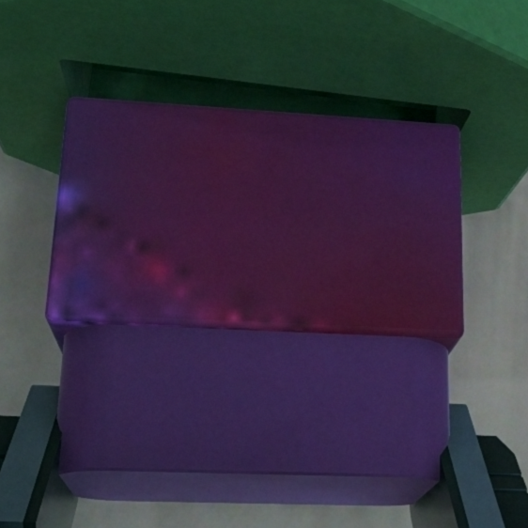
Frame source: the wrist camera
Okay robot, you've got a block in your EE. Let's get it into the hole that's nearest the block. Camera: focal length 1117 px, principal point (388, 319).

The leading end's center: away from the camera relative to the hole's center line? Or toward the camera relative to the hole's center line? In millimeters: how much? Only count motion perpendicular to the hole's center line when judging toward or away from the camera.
0.3 mm away
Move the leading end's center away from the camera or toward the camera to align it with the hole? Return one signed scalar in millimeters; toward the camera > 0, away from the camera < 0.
+0.3
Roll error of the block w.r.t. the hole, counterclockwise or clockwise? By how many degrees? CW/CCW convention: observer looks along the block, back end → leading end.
1° counterclockwise
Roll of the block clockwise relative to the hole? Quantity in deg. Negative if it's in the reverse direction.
-1
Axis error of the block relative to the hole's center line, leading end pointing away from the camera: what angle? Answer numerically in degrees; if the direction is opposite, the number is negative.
+5
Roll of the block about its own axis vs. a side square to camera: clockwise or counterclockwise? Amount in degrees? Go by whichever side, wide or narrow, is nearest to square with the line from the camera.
2° clockwise
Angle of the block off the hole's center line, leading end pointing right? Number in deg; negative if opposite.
-3
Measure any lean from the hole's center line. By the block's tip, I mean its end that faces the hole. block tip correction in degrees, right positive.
3
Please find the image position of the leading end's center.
(264, 152)
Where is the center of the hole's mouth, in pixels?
(265, 127)
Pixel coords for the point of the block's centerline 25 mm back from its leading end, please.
(259, 289)
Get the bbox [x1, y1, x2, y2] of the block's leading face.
[66, 93, 460, 199]
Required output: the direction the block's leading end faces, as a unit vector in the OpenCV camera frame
[0.00, -0.95, 0.31]
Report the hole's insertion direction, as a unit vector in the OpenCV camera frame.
[0.06, -0.97, 0.24]
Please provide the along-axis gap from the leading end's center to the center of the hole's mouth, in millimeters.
4.3
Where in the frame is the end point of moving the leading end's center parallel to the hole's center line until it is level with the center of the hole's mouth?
(266, 128)
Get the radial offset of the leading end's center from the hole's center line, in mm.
0.3
